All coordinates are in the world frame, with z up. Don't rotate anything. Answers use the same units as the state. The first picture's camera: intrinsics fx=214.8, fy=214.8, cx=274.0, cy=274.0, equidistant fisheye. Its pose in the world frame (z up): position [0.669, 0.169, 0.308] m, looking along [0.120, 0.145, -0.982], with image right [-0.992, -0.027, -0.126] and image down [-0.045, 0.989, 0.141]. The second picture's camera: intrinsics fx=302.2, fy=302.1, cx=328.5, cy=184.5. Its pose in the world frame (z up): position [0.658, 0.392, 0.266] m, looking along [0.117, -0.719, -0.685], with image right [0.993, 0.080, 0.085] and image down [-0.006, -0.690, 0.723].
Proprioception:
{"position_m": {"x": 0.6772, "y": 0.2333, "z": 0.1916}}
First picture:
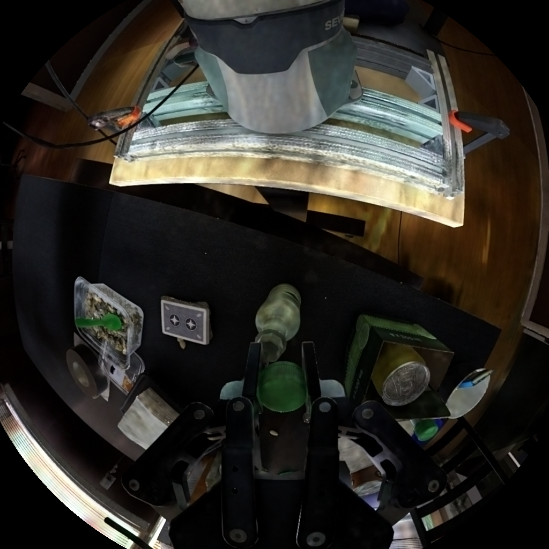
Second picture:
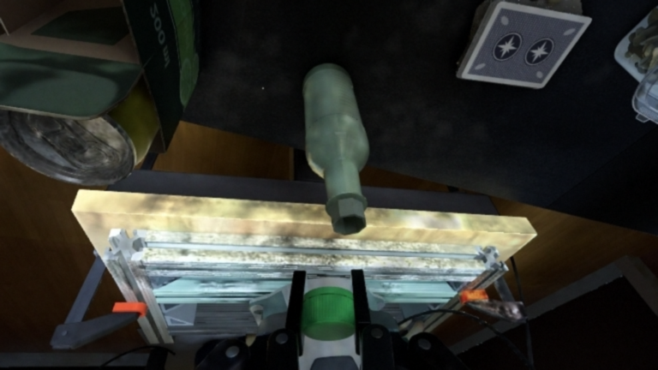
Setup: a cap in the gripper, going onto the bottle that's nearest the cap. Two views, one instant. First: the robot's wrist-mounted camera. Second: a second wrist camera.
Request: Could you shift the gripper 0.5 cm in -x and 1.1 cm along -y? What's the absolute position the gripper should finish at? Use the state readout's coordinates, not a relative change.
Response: {"x": 0.6722, "y": 0.2223, "z": 0.1916}
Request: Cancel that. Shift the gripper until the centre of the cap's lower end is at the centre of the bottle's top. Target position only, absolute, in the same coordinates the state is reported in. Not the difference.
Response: {"x": 0.6925, "y": 0.2380, "z": 0.1504}
